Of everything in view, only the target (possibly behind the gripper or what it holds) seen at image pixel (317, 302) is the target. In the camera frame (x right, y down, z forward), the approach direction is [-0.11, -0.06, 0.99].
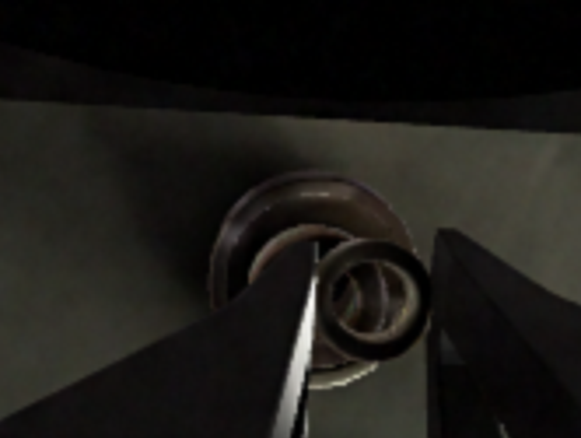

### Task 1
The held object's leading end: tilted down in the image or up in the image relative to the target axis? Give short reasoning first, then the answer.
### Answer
Leading end at (368, 297)
10 mm back along its center line: (373, 301)
If it were straight, that would be at (377, 314)
The difference has a component of 12.9 px up in the image
At about 7.81 px/mm, that's 12.9 / 7.81 = 1.7 mm
Its tail end leans asin(1.7 / 10) = 10° that way, so its leading end points down in the image
=> down

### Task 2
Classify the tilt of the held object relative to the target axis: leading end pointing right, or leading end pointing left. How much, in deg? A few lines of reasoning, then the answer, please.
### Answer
Leading end at (368, 297)
10 mm back along its center line: (373, 301)
If it were straight, that would be at (377, 314)
The difference has a component of 4.0 px left
At about 7.99 px/mm, that's 4.0 / 7.99 = 0.5 mm
Its tail end leans asin(0.5 / 10) = 3° that way, so its leading end points right
=> right, 3°

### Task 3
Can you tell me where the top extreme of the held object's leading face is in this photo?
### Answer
(368, 237)

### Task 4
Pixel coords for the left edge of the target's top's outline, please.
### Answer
(246, 303)

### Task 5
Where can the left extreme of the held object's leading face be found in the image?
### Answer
(308, 298)

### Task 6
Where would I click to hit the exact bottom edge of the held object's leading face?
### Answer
(369, 357)

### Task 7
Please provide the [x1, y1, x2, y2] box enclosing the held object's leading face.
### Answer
[308, 237, 428, 356]

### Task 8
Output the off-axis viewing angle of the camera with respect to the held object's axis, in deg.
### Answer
4°

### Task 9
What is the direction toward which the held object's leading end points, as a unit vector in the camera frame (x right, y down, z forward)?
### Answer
[-0.06, 0.10, 0.99]

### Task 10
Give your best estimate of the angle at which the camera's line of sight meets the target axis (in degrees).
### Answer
13°

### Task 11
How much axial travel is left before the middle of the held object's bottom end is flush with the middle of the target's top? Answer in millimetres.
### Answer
Hard to tell from nearly end-on: about 0 to 8 mm. A side view would help.

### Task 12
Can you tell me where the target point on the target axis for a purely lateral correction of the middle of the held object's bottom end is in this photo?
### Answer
(318, 305)

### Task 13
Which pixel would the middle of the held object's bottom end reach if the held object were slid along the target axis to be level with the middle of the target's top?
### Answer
(367, 294)
